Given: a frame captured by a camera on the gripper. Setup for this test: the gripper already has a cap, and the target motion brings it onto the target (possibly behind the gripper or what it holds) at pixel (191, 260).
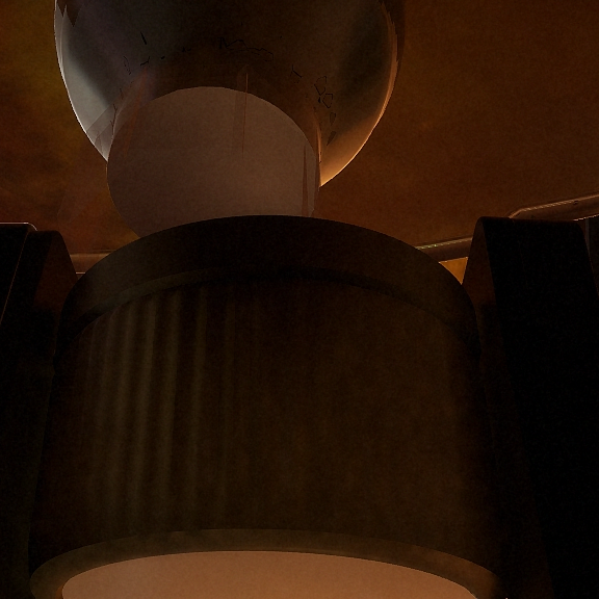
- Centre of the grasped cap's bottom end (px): (264, 350)
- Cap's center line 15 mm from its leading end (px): (263, 536)
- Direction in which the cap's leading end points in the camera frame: [0.04, -0.82, 0.56]
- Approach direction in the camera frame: [0.07, -0.68, 0.73]
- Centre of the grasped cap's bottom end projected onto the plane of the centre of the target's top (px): (267, 220)
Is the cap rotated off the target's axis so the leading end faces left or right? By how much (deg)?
Left, 2 degrees
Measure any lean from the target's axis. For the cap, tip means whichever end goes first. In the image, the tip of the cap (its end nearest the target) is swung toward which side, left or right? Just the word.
left
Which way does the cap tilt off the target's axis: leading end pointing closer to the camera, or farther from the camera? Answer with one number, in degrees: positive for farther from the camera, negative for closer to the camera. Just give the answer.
-12
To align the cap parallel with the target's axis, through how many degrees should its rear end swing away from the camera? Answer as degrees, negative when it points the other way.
-12
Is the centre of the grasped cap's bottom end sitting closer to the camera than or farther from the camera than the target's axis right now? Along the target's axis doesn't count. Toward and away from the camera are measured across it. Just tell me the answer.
Closer
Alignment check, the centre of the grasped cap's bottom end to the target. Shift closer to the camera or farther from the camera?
Farther
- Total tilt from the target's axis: 13 degrees
